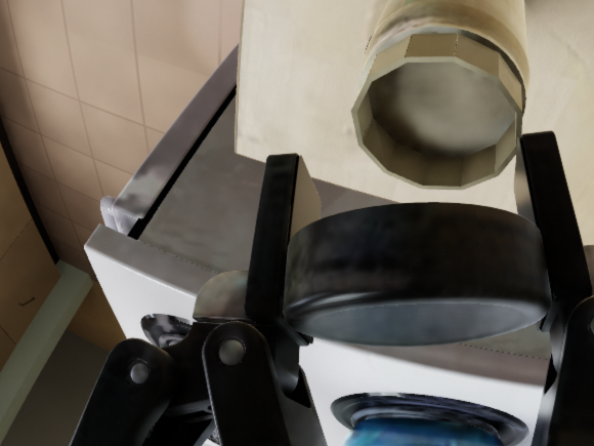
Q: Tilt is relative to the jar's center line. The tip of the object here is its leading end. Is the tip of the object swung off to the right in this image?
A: No.

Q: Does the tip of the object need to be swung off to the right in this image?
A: Yes.

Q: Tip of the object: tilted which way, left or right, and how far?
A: 12° to the left

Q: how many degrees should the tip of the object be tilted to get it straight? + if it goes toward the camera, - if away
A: -15°

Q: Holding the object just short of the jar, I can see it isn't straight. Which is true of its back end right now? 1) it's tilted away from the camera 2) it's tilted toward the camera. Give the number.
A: 1
